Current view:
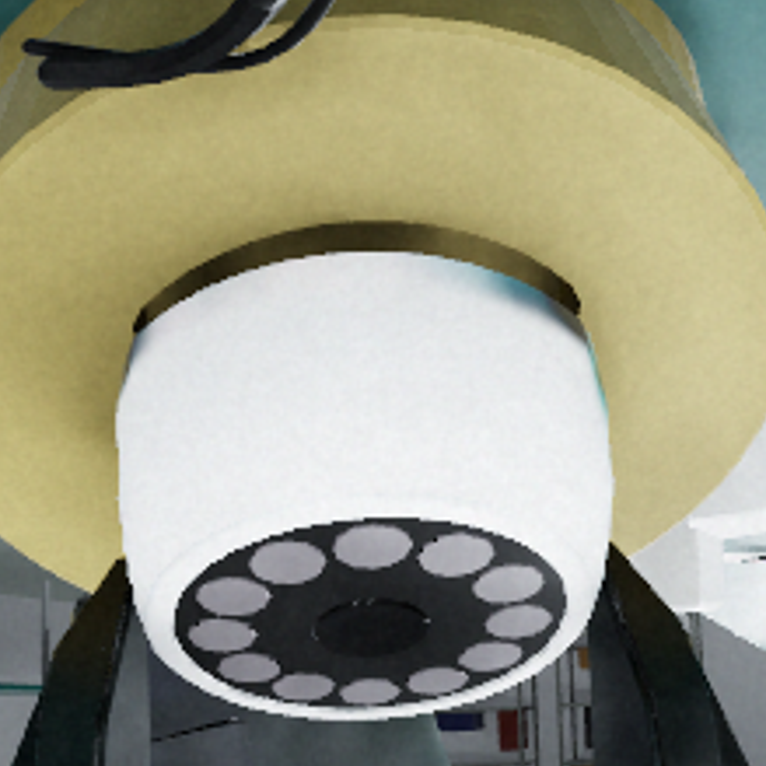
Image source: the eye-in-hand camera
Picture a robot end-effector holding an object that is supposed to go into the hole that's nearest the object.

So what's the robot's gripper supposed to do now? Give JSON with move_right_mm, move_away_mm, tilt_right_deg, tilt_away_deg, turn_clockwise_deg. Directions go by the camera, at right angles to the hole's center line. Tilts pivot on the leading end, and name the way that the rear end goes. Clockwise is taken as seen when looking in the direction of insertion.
{"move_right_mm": 0.5, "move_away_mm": 3.0, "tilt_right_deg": 1, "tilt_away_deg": 0, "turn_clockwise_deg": 0}
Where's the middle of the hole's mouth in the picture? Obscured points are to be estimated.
(360, 430)
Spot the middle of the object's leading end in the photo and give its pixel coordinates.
(359, 460)
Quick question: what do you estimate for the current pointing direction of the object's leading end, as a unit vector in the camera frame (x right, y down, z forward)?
[-0.03, -0.84, 0.54]
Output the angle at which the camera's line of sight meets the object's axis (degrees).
52°
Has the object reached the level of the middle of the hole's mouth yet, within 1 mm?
no
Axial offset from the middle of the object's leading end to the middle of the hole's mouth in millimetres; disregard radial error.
8.3 mm
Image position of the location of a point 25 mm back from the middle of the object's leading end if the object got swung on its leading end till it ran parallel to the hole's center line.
(372, 603)
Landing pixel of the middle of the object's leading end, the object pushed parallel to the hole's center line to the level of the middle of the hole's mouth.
(355, 418)
